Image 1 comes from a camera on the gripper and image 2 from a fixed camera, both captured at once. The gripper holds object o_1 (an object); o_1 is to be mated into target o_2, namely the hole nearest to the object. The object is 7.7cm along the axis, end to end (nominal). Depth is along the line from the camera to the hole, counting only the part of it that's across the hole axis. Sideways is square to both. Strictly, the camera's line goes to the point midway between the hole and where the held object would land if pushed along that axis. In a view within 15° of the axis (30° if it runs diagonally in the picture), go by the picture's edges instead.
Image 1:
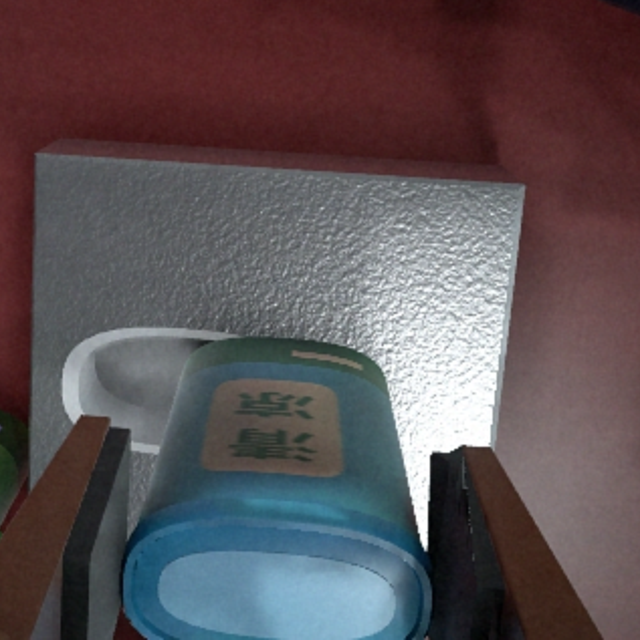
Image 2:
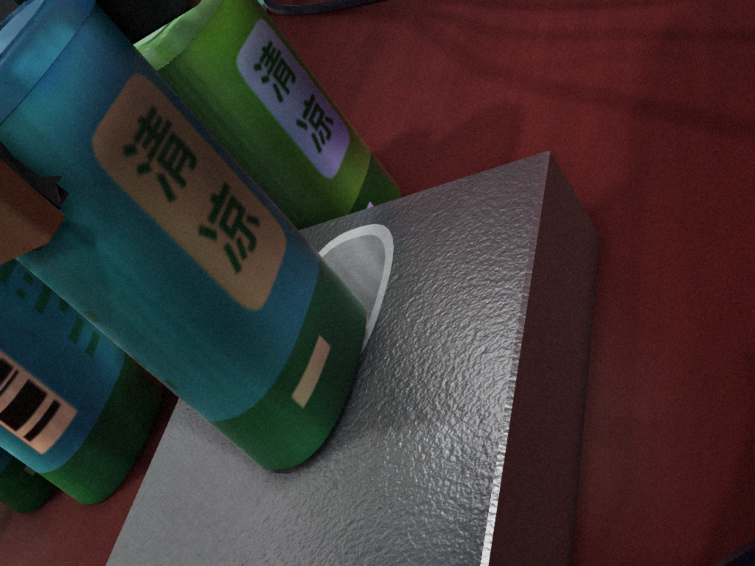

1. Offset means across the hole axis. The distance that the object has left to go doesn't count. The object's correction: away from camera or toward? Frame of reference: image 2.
Away from the camera.
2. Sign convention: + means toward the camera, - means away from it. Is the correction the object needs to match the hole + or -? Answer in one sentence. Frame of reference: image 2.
The correction is -.
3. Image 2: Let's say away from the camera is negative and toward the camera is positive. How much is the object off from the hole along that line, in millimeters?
+15.3 mm
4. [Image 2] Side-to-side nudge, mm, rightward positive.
12.0 mm
